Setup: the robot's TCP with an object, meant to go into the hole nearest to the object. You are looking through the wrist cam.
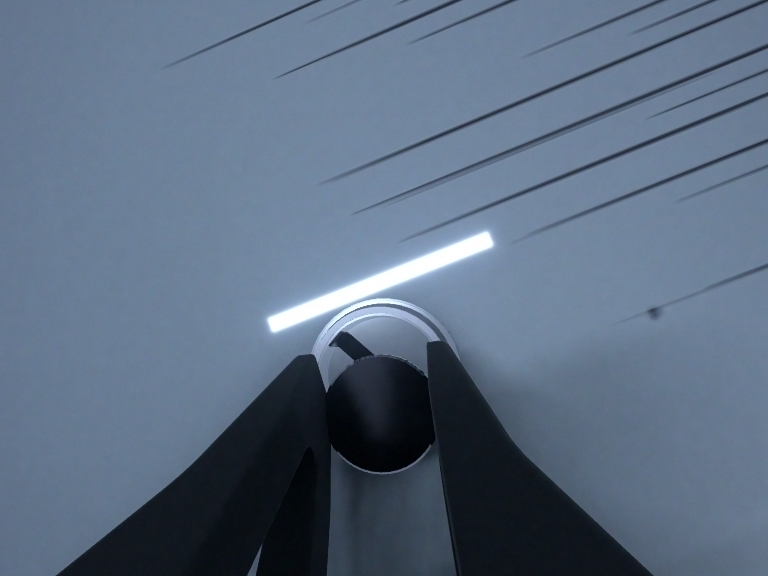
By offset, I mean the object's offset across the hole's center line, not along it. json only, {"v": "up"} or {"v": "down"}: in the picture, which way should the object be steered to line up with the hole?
{"v": "up"}
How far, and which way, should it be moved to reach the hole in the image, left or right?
0.8 mm left
